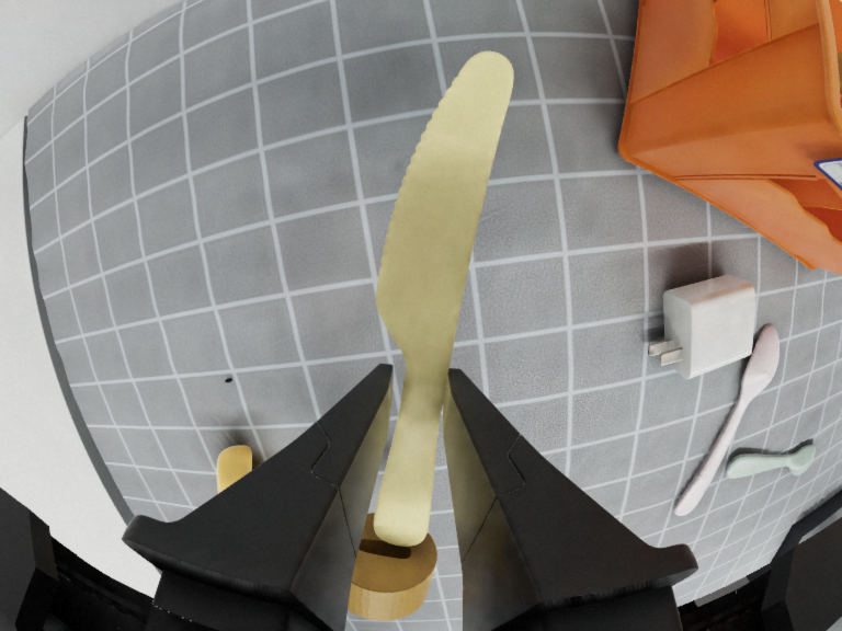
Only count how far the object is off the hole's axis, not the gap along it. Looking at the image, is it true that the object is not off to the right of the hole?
No
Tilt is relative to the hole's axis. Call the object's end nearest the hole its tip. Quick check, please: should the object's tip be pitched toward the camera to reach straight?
Yes
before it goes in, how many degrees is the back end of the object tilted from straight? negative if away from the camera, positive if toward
+8°
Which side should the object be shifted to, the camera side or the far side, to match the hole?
The camera side, 1.9 mm.
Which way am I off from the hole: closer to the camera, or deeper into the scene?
Deeper into the scene.
